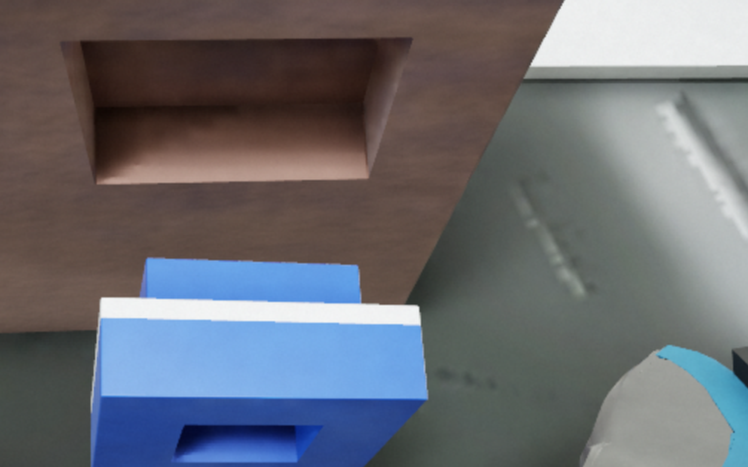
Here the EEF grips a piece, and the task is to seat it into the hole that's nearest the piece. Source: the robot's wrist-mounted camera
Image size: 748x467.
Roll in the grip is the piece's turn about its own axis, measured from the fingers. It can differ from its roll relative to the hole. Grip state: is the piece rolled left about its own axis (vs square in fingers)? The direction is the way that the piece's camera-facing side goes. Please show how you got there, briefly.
Across its leading end, its midline runs from [138, 299] to [335, 305]
Square in the fingers, that would run from [138, 306] to [337, 299]
So it's rolled about 9° right
=> no

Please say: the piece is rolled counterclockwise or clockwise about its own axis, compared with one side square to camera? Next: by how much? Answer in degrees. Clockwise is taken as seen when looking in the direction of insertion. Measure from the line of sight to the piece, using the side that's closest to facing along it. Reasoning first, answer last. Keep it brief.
Across its leading end, its midline runs from [138, 299] to [335, 305]
Square to the camera, that would run from [138, 306] to [337, 298]
So it's rolled about 9° clockwise
=> clockwise, 9 degrees

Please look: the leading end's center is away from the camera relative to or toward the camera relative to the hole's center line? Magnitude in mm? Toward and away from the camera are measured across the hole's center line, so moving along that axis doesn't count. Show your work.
Leading end at [238, 302], hole at [235, 119]
Gap along the axis ≈ 22.0 mm
Pushed straight in, it lands at [233, 172]
Its miss has a component of 52.3 px away from the camera
Scale that way ≈ 2.81 px/mm
Offset = 52.3 / 2.81 = 18.6 mm
=> away, 18.6 mm

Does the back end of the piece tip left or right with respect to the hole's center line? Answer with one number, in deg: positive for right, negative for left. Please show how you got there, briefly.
Leading end at [238, 302]
20 mm back along its center line: [243, 425]
If it were straight, that would be at [244, 428]
The difference has a component of 0.3 px left
At about 6.63 px/mm, that's 0.3 / 6.63 = 0.0 mm
Its back end leans asin(0.0 / 20) = 0° that way
=> 0

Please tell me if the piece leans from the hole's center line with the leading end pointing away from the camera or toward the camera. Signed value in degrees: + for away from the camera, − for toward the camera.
5

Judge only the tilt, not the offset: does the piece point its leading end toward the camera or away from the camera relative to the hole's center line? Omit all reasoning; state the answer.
away

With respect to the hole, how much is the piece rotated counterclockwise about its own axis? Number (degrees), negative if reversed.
-7

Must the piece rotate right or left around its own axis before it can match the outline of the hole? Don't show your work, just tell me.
left
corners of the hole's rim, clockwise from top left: [59, 41], [413, 37], [368, 178], [94, 184]
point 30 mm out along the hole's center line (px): [244, 316]
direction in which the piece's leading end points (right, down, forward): [-0.06, -0.94, 0.35]
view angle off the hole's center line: 64 degrees
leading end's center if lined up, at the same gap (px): [241, 262]
